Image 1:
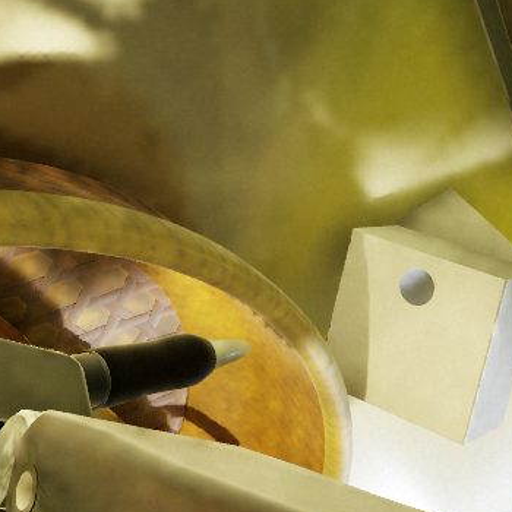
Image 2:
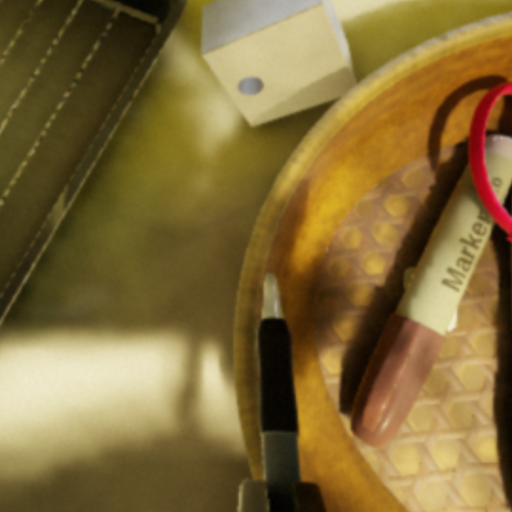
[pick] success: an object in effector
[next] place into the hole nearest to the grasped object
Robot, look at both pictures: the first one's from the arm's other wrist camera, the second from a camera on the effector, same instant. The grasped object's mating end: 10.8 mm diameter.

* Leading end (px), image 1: (245,347)
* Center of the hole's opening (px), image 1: (416,286)
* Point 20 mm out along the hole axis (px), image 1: (386,292)
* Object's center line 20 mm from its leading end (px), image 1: (188,359)
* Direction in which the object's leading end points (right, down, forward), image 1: [0.58, 0.02, 0.81]
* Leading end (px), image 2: (270,274)
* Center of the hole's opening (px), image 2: (250,86)
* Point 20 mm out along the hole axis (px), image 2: (252,120)
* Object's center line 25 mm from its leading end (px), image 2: (274,350)
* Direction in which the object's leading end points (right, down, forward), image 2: [0.04, -0.85, 0.53]
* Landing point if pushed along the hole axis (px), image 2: (257,76)
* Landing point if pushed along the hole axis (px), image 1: (424,306)
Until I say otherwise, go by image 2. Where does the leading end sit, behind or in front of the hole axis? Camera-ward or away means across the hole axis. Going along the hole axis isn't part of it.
In front
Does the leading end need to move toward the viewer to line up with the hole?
No
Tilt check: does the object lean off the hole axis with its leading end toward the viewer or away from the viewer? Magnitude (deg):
0.8° toward
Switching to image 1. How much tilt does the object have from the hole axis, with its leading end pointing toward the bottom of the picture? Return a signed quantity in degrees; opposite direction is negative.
0.8
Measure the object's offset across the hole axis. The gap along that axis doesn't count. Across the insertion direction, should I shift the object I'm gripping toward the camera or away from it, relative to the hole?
I should shift it away from the camera.
